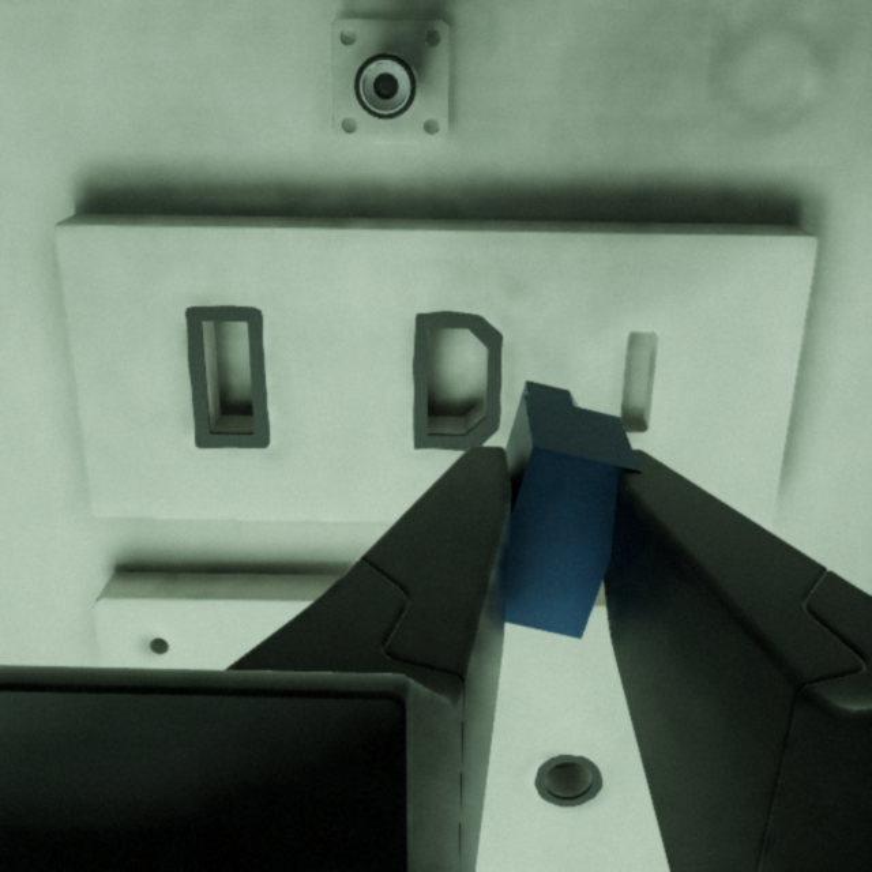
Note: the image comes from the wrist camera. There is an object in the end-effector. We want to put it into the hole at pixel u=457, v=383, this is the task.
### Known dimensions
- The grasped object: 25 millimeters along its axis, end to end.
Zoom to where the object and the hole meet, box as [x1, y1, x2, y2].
[290, 160, 680, 550]
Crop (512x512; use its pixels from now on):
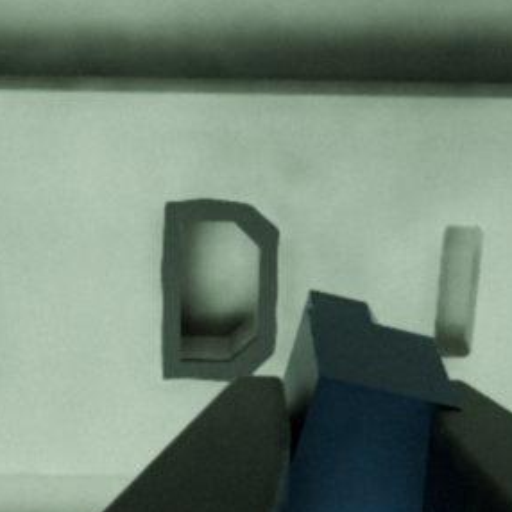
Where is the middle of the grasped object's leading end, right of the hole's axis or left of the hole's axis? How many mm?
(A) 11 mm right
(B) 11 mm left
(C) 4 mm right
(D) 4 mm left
A
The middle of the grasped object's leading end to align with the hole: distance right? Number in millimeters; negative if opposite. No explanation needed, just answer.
-11
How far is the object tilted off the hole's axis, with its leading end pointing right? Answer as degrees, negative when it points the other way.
1
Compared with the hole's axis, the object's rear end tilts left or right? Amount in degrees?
1° left
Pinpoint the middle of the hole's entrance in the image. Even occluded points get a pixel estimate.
(219, 293)
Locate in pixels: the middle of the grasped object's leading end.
(329, 380)
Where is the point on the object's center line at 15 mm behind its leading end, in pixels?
(341, 448)
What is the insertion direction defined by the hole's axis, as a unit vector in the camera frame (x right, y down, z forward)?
[0.01, -0.38, 0.93]
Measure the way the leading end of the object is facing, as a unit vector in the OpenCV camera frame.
[0.03, -0.39, 0.92]
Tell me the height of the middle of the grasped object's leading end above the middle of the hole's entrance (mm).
32
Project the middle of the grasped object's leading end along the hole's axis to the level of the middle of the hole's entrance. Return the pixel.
(304, 277)
